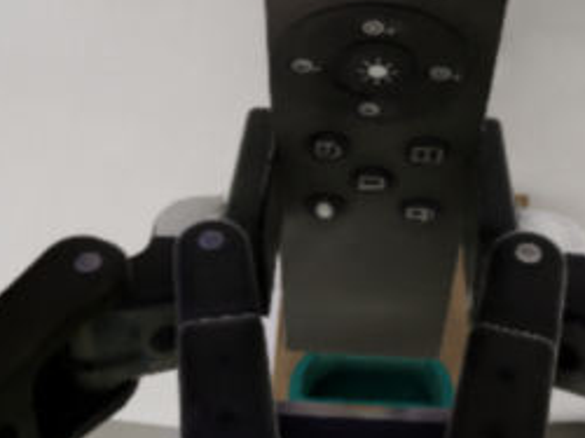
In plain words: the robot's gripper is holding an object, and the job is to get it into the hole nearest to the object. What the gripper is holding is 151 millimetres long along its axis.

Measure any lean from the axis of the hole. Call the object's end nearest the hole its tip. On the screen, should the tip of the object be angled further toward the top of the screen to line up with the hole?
Yes
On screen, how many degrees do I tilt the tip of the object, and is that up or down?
9.3°, up
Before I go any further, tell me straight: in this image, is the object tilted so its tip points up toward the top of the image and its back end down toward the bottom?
No
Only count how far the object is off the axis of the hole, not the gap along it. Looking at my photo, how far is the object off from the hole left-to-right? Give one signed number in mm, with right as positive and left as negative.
-2.9 mm
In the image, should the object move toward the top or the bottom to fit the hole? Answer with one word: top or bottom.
bottom
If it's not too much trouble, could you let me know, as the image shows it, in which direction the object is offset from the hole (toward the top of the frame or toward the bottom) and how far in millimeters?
Toward the top of the frame, 1.8 mm
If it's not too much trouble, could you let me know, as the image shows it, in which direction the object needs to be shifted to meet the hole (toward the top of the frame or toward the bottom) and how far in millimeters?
Toward the bottom of the frame, 1.8 mm
